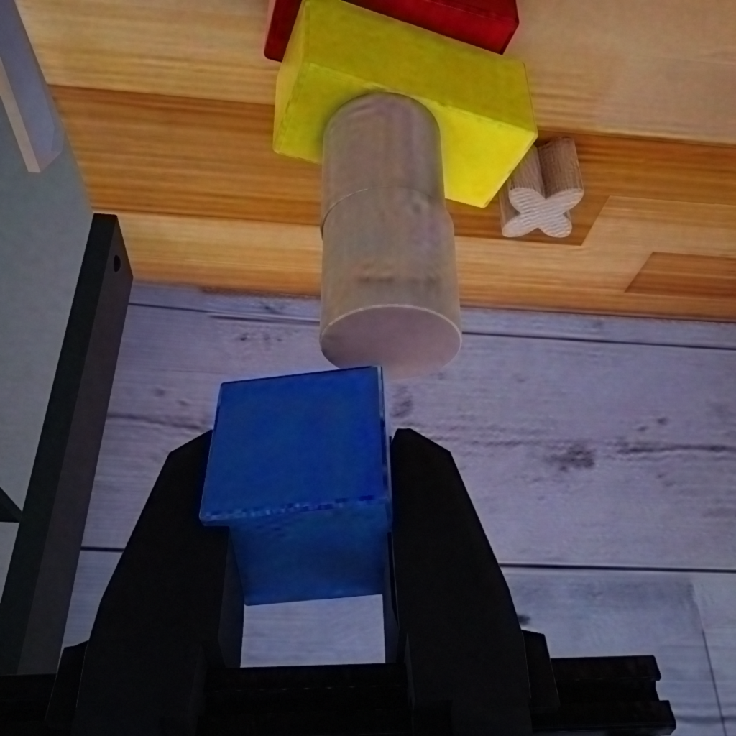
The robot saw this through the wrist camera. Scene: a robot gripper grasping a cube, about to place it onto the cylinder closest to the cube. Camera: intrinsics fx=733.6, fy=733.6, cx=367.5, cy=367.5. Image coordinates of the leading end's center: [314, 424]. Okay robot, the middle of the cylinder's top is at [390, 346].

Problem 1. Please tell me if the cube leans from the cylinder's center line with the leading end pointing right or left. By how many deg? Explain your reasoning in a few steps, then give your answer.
Leading end at [314, 424]
20 mm back along its center line: [312, 515]
If it were straight, that would be at [310, 527]
The difference has a component of 3.1 px right
At about 5.74 px/mm, that's 3.1 / 5.74 = 0.5 mm
Its back end leans asin(0.5 / 20) = 1° that way, so its leading end points left
Answer: left, 1°
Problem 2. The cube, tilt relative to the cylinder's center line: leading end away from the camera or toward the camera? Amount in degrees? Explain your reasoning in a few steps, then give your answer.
If it were straight, the cube would be seen about 65° from end-on
It's seen about 51° from end-on
Its back end leans 65 - 51 = 14° toward the camera, so its leading end points away from the camera
Answer: away, 14°
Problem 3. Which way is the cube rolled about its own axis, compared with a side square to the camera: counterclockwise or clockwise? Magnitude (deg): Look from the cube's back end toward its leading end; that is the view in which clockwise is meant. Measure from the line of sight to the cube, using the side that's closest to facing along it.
counterclockwise, 10°
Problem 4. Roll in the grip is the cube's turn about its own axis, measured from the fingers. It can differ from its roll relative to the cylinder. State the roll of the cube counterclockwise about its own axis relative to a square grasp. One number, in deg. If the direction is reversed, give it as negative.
+8
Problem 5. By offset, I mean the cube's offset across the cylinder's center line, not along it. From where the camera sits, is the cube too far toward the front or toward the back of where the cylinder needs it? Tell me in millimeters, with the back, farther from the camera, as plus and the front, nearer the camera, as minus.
-0.7 mm
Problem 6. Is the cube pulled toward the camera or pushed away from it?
pulled
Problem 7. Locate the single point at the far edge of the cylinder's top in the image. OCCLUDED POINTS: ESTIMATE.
[387, 381]
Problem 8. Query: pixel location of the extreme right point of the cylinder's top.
[462, 347]
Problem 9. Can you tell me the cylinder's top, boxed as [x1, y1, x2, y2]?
[318, 305, 462, 381]
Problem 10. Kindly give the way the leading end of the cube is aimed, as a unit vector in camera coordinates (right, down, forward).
[-0.03, -0.72, 0.69]
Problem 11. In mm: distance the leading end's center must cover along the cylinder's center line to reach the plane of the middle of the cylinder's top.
18.0 mm
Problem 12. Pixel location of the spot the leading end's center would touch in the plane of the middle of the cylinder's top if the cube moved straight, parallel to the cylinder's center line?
[317, 344]
